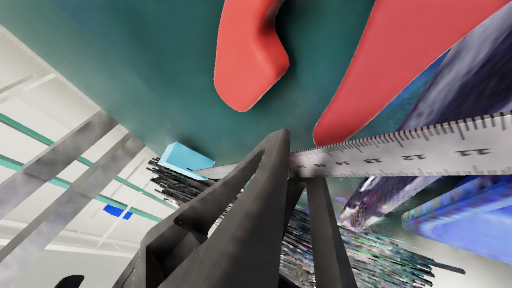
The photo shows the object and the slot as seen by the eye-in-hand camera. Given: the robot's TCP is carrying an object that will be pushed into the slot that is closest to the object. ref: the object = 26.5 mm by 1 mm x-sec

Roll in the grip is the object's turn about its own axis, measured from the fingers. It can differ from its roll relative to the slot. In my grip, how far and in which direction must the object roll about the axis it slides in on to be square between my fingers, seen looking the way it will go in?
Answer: 9° clockwise
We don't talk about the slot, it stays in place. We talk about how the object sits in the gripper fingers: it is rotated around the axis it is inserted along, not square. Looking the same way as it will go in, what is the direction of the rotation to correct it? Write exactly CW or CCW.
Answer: CW
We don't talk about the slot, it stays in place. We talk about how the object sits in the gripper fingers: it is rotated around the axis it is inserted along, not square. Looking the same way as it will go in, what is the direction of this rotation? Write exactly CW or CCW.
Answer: CCW
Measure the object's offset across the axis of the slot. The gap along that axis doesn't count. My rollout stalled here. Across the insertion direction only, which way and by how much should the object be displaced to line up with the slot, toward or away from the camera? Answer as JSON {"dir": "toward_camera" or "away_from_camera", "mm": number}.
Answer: {"dir": "away_from_camera", "mm": 7.9}
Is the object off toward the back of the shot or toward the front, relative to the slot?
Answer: Toward the front
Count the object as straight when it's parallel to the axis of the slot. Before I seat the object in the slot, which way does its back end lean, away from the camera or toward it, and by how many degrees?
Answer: Toward the camera, by 10 degrees.
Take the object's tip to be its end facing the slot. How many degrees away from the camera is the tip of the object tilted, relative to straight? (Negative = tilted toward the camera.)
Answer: 10°
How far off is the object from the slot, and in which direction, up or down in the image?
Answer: 5.2 mm down
